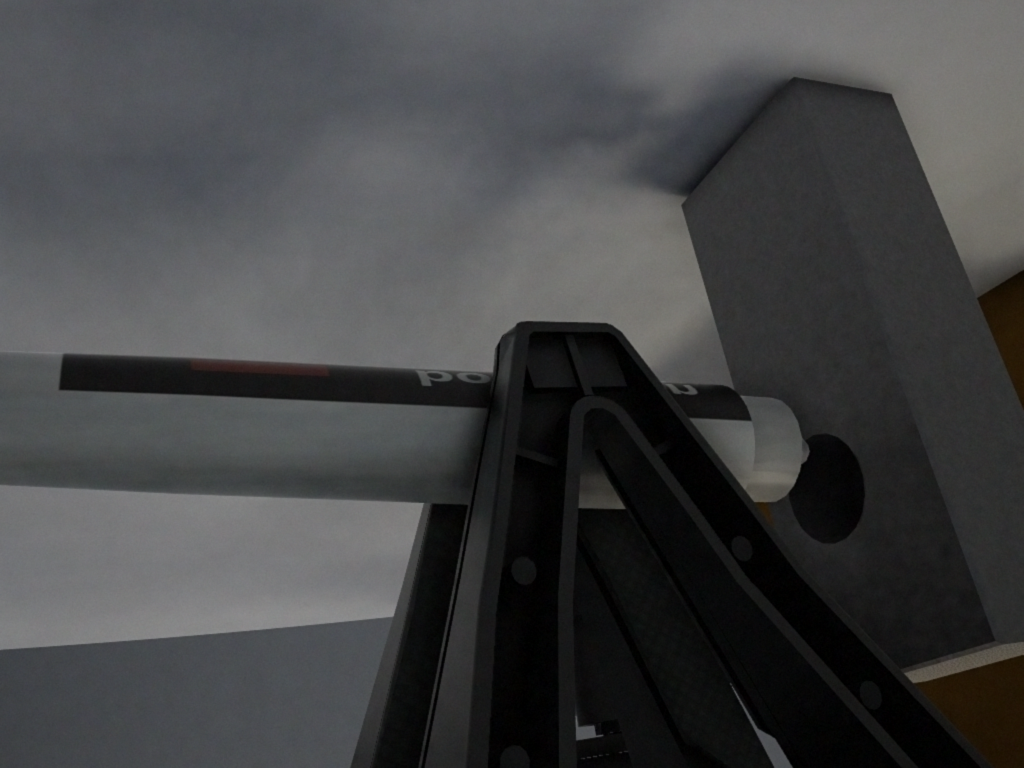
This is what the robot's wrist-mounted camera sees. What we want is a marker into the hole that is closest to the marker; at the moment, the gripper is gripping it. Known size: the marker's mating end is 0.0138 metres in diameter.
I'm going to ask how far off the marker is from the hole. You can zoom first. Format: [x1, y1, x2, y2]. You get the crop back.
[500, 200, 980, 680]
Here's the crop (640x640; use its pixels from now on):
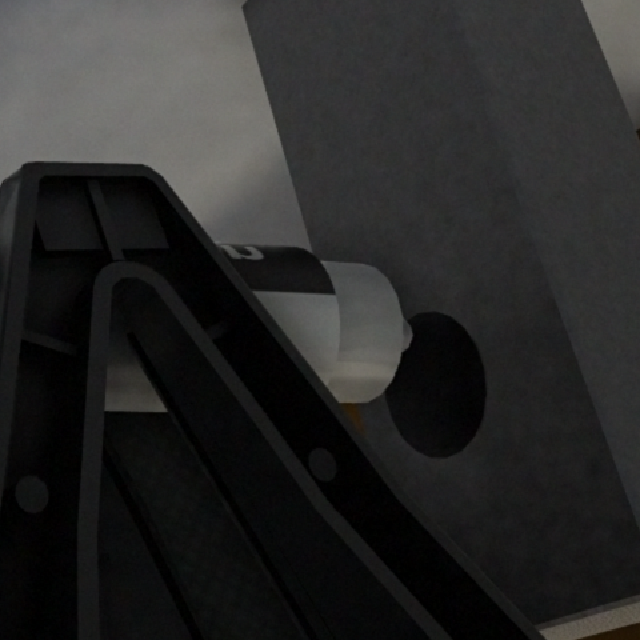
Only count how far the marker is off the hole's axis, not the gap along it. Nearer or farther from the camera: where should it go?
farther
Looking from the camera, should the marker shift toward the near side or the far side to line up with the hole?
Far side
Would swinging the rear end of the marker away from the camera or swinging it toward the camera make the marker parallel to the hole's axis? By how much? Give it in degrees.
toward, 2°
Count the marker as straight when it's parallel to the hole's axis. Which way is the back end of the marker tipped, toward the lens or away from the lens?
Away from the lens
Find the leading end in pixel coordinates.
[407, 335]
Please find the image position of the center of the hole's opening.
[432, 384]
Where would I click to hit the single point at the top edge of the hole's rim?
[428, 310]
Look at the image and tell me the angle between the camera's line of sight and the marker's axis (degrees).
51°
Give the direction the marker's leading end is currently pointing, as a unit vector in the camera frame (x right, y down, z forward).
[0.92, 0.06, 0.38]
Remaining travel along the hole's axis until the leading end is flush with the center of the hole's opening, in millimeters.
4.3 mm
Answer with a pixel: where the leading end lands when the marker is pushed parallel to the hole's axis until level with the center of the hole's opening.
[440, 334]
